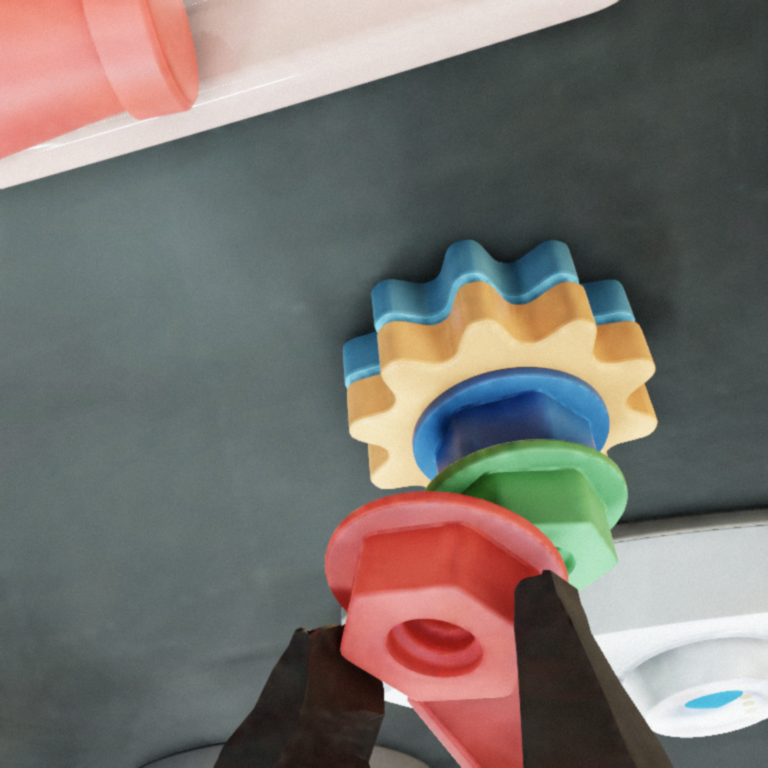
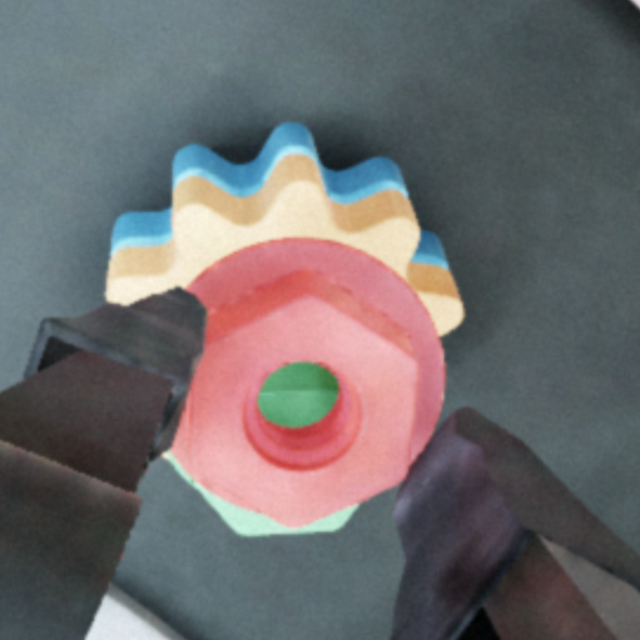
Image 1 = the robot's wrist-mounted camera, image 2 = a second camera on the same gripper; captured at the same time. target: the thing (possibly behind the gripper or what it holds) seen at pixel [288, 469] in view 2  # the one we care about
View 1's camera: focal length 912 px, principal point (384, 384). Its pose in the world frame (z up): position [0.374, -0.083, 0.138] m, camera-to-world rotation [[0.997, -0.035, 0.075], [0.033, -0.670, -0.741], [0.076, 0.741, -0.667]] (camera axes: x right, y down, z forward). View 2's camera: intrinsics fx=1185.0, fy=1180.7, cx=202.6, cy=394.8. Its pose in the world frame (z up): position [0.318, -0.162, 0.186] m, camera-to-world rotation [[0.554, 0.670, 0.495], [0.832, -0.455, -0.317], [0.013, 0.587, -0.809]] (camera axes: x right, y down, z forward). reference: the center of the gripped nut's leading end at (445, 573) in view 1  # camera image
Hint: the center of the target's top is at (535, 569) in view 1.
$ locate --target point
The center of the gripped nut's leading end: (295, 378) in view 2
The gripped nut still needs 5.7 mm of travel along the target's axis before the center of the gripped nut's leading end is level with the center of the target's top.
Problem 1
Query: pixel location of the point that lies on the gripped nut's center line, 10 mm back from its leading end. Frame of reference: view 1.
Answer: (436, 632)
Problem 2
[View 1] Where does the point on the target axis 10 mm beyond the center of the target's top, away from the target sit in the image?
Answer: (547, 628)
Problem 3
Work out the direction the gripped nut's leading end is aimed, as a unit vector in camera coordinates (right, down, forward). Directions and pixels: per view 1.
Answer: [0.17, -0.63, 0.75]
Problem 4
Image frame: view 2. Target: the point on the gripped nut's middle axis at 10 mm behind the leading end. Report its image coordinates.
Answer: (300, 408)
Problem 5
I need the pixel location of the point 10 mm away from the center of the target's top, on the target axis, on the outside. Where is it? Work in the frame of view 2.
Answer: (293, 520)
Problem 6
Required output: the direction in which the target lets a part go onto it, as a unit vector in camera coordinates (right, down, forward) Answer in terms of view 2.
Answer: [-0.01, -0.59, 0.81]
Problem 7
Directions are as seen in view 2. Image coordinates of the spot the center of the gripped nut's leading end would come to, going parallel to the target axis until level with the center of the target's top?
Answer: (292, 352)
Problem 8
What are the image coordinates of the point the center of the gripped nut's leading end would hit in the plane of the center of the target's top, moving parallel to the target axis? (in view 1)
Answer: (440, 539)
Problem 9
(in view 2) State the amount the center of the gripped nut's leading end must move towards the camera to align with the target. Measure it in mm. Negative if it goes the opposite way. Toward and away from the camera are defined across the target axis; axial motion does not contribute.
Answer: -18.4
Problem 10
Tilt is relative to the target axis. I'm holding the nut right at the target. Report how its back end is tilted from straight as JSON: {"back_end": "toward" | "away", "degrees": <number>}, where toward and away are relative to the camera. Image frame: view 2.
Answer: {"back_end": "toward", "degrees": 16}
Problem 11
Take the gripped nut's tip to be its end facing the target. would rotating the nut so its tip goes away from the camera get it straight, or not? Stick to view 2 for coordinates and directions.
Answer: no
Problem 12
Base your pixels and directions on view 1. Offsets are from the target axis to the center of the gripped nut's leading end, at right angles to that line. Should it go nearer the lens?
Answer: No
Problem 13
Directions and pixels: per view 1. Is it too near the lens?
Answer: Yes
